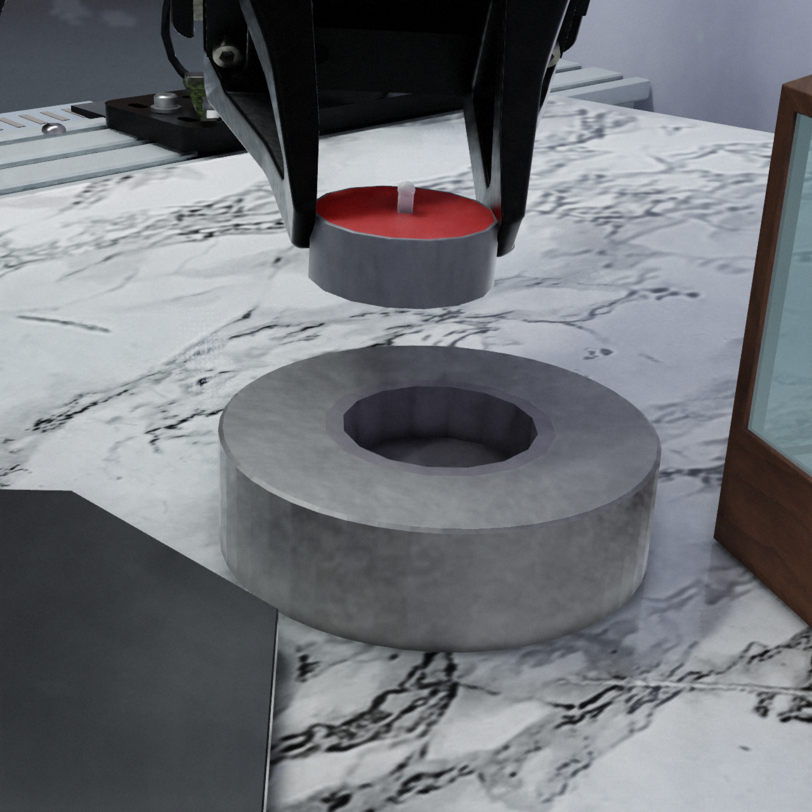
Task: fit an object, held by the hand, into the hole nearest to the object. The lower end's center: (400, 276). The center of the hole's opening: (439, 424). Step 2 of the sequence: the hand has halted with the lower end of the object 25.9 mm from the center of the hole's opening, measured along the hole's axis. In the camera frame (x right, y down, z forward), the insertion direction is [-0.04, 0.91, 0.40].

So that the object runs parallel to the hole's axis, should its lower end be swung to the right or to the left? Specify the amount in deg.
Right, 1°

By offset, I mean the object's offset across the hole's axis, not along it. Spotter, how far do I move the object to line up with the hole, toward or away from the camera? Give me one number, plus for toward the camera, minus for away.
+15.6 mm

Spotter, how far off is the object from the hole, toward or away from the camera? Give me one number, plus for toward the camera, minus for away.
-15.6 mm

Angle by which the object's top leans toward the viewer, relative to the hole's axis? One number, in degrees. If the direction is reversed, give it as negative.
0

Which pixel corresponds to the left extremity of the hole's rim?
(342, 419)

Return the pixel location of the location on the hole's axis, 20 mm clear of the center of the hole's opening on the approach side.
(445, 332)

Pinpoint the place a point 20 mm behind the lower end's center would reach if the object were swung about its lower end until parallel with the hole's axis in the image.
(404, 182)

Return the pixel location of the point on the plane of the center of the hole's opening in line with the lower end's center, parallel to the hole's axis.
(395, 391)

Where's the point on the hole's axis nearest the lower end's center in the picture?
(447, 304)

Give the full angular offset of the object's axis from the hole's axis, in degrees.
1°
